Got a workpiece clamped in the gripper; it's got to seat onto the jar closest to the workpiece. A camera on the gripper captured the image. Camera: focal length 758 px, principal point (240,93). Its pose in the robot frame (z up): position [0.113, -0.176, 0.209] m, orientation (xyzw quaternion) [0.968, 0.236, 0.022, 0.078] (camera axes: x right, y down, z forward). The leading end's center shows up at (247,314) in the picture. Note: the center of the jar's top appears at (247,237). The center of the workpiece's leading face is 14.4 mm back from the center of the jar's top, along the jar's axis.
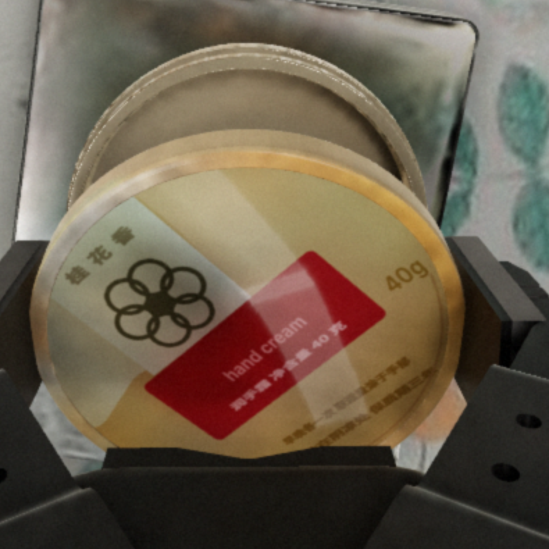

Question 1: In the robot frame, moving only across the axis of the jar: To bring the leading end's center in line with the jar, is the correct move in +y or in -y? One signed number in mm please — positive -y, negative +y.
-8.1
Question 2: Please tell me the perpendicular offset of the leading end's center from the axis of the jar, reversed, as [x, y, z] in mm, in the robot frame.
[-4.0, 8.1, 0.0]
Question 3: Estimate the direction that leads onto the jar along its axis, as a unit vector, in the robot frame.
[0.00, 0.00, -1.00]
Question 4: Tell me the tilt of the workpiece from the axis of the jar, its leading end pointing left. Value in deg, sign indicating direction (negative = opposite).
-1
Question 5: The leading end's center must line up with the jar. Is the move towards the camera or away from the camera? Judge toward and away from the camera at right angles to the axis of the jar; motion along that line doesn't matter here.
towards
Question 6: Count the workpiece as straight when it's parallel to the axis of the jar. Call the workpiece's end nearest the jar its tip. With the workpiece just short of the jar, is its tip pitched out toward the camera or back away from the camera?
Out toward the camera
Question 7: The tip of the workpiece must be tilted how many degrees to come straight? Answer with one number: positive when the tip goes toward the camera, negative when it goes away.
-15°
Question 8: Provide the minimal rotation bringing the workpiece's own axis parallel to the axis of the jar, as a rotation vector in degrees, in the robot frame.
[-13, -7, 0]
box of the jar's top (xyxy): [64, 56, 429, 406]
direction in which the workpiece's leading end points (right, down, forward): [0.00, -0.41, 0.91]
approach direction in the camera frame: [-0.01, -0.16, 0.99]
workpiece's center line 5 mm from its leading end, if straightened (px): (247,327)
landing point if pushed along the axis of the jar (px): (246,281)
